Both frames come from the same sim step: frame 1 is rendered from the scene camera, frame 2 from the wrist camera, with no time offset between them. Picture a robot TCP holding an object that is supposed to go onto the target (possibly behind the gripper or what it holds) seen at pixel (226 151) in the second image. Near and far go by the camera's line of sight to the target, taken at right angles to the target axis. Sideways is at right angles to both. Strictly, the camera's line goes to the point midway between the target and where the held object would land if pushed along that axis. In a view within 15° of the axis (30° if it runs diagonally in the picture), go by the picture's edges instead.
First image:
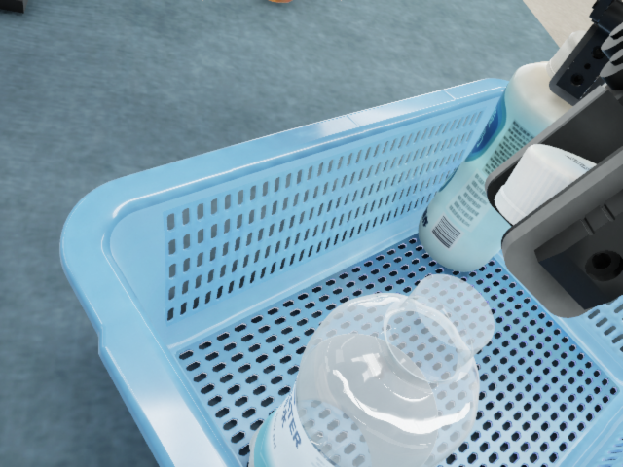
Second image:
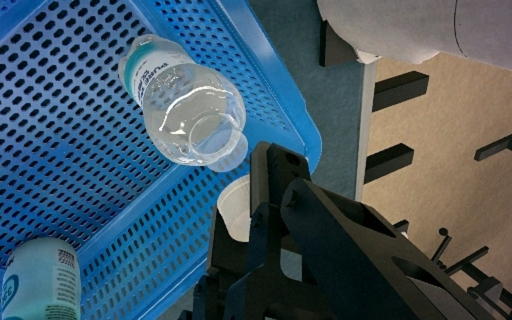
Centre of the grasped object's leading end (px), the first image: (554, 228)
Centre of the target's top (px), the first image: (454, 310)
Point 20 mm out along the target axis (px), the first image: (492, 270)
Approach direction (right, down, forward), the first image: [-0.30, 0.62, 0.73]
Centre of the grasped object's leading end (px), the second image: (251, 194)
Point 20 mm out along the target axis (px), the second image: (243, 170)
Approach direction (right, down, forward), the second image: [-0.46, -0.47, 0.76]
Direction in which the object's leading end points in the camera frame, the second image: [-0.35, -0.73, 0.58]
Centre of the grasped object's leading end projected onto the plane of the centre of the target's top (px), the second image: (217, 153)
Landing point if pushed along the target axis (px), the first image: (470, 312)

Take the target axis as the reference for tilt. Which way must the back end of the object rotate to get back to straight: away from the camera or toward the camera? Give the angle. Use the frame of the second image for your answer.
Toward the camera, 13°

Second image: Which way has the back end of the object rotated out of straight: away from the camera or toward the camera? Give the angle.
Away from the camera, 13°

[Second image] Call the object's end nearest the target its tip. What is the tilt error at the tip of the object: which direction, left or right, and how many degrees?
Right, 14°

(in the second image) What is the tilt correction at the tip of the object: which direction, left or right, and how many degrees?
Left, 14°

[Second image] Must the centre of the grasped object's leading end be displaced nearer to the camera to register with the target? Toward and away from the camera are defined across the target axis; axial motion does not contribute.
No

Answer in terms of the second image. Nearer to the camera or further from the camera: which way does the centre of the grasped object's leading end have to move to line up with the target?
Further

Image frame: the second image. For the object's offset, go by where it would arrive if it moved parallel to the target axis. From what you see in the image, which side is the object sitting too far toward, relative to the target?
The left

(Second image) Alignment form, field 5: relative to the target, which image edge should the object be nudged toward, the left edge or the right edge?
Right edge
